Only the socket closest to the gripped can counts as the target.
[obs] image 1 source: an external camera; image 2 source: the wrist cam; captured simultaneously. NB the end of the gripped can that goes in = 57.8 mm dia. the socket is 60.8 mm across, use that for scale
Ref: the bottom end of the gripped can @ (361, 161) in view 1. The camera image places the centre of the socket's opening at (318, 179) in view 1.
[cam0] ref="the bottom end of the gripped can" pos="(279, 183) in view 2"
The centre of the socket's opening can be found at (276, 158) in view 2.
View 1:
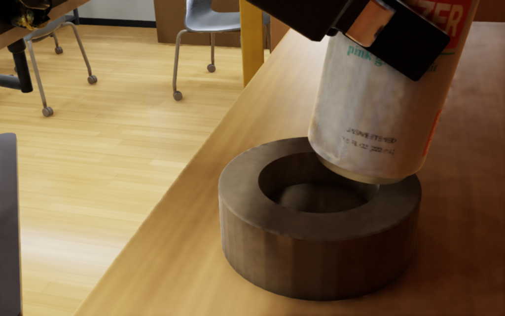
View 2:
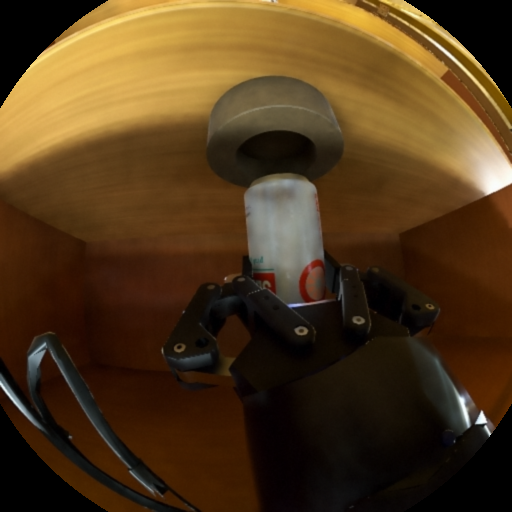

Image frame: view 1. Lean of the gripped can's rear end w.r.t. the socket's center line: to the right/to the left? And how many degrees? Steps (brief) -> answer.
Leading end at (361, 161)
50 mm back along its center line: (387, 65)
If it were straight, that would be at (368, 64)
The difference has a component of 20.0 px to the right
At about 2.23 px/mm, that's 20.0 / 2.23 = 9.0 mm
Its rear end leans asin(9.0 / 50) = 10° that way, so its leading end points to the left
So: 10 degrees right
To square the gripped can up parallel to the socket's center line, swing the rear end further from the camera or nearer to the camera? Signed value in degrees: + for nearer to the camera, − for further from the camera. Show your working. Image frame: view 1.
If it were straight, the gripped can would be seen about 62° from end-on
It's seen about 65° from end-on
Its rear end leans 65 - 62 = 3° further from the camera, so its leading end points nearer to the camera
So: 3
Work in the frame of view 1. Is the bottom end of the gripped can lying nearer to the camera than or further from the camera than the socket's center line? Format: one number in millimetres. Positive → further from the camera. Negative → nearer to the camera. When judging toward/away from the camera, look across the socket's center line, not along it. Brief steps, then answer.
View 1: leading end at (361, 161), socket at (318, 179)
View 2: leading end at (279, 183), socket at (276, 158)
Let g be the gap along the axis, d the offset away from view 1's camera, and s the offset to the right in view 1
s ≈ 20.8 mm
In view 1 it looks 10.1 mm out along the axis: 0.86 g + 0.5 d - 0.02 s = 10.1
In view 2 it looks -0.5 mm across the axis (right is positive): 0.98 d - 0.21 s = -0.5
Solving: g = 9.9 mm, d = 3.9 mm
So: 3.9
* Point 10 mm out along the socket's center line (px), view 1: (318, 162)
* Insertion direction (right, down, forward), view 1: [0.03, 0.88, 0.47]
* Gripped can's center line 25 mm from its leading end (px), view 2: (282, 213)
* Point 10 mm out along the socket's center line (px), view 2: (277, 169)
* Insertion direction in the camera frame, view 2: [-0.06, -0.98, 0.17]
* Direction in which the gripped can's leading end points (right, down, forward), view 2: [-0.09, -1.00, -0.01]
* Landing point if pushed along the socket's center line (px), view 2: (277, 173)
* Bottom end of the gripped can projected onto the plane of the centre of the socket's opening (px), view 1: (359, 178)
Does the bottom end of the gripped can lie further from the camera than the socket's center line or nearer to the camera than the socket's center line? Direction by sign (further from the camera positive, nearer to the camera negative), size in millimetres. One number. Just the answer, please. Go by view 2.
21.2
